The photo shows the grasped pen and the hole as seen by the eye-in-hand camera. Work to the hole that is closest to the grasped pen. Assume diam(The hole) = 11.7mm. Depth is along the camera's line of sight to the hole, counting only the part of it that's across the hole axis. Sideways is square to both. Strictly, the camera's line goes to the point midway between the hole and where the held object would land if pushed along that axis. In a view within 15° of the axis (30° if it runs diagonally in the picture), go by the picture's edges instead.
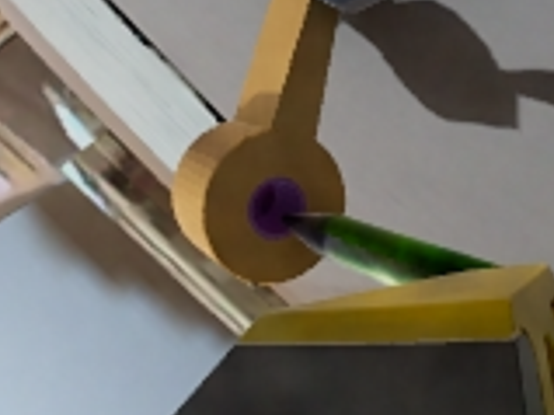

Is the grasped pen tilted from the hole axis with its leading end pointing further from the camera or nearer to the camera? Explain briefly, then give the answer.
If it were straight, the grasped pen would be seen about 28° from end-on
It's seen about 32° from end-on
Its back end leans 32 - 28 = 4° further from the camera, so its leading end points nearer to the camera
So: Nearer
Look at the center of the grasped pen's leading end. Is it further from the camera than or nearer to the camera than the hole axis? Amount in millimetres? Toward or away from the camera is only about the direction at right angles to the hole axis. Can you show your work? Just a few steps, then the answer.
Leading end at (284, 218), hole at (277, 208)
Gap along the axis ≈ 0.6 mm
Pushed straight in, it lands at (283, 218)
Its miss has a component of 10.0 px further from the camera
Scale that way ≈ 3.99 px/mm
Offset = 10.0 / 3.99 = 2.5 mm
So: 2.5 mm further
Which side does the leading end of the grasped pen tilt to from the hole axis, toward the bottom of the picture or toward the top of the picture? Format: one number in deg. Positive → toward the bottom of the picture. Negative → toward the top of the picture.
+4
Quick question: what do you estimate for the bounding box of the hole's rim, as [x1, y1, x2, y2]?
[253, 182, 301, 234]
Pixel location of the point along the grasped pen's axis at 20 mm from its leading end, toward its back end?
(335, 237)
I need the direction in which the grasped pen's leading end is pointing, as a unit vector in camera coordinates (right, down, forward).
[-0.61, -0.17, 0.77]
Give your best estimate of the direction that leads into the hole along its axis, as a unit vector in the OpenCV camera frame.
[-0.53, -0.20, 0.82]
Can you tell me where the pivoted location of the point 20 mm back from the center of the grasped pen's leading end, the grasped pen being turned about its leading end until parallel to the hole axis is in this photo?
(326, 240)
